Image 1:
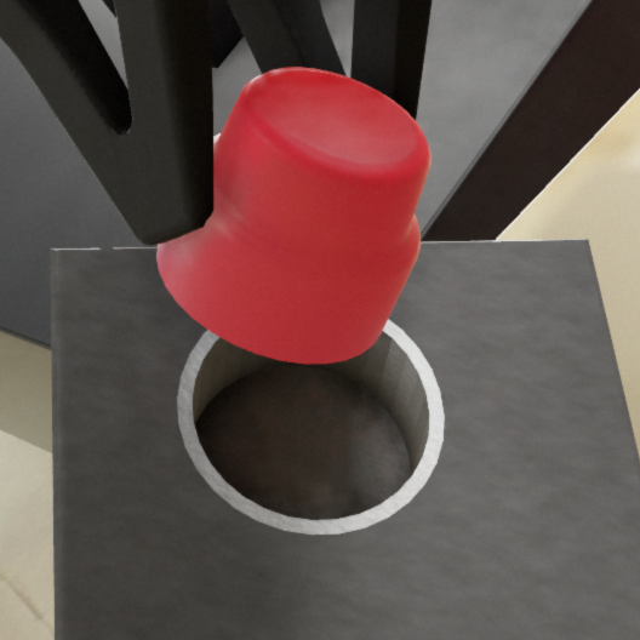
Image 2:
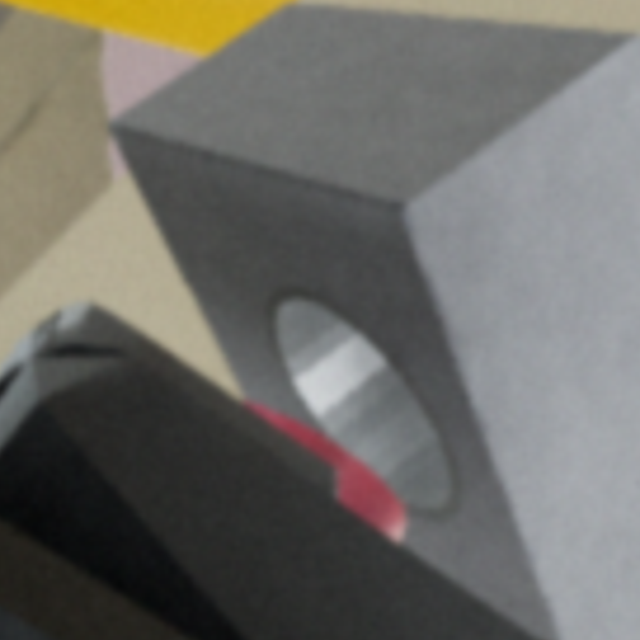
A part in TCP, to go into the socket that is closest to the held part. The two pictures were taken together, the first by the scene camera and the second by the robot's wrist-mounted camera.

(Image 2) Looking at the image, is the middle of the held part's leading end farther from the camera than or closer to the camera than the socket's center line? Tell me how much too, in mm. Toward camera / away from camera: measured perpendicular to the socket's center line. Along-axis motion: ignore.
12 mm closer
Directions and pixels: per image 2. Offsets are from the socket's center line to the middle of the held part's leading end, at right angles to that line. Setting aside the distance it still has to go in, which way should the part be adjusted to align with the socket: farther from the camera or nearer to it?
Farther
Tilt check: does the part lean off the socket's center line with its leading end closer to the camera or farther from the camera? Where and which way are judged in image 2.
farther
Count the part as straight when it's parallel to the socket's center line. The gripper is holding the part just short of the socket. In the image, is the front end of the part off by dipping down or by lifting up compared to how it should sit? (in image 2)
up
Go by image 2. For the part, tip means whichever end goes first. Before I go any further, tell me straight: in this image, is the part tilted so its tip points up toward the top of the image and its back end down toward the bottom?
Yes
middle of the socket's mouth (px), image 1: (311, 407)
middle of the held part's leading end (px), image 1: (270, 285)
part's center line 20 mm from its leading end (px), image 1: (316, 174)
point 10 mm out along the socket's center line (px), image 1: (319, 372)
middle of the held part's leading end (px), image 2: (283, 468)
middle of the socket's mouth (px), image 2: (359, 407)
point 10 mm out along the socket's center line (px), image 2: (305, 449)
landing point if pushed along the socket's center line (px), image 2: (386, 388)
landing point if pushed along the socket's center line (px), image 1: (260, 351)
